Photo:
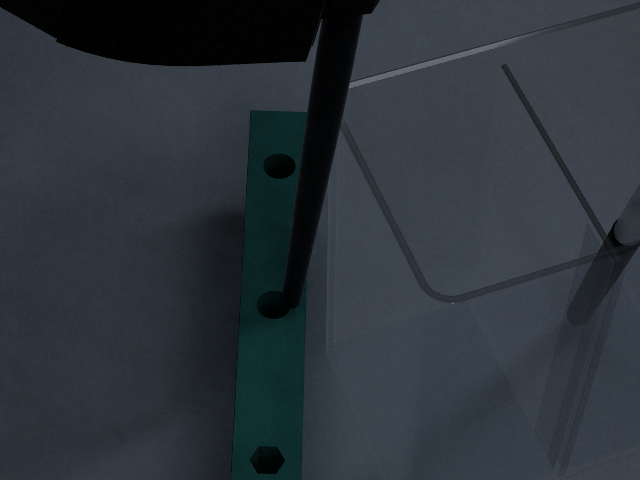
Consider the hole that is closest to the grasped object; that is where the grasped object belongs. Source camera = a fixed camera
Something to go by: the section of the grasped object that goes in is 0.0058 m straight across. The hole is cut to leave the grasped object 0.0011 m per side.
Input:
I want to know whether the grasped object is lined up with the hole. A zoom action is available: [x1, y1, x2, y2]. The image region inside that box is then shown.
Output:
[220, 250, 350, 380]
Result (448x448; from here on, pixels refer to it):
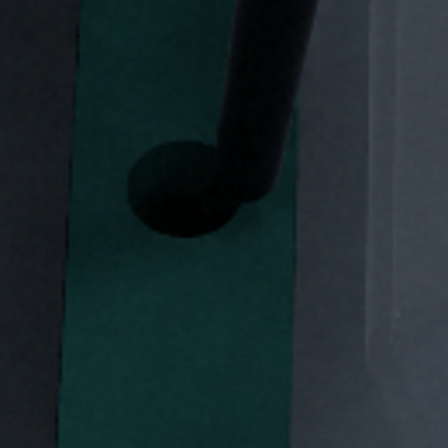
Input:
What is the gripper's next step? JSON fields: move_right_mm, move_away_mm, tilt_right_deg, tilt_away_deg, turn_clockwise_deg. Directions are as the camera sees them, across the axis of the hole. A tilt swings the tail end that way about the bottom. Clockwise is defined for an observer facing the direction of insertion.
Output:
{"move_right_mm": -3.9, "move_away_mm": 1.9, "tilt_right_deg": -5, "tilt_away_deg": 2, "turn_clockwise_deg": 0}
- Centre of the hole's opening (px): (185, 188)
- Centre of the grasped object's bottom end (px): (242, 187)
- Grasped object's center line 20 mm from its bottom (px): (272, 24)
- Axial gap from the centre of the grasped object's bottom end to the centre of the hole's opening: 3.0 mm
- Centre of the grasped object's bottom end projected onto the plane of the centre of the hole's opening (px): (242, 212)
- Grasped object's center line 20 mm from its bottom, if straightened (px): (247, 15)
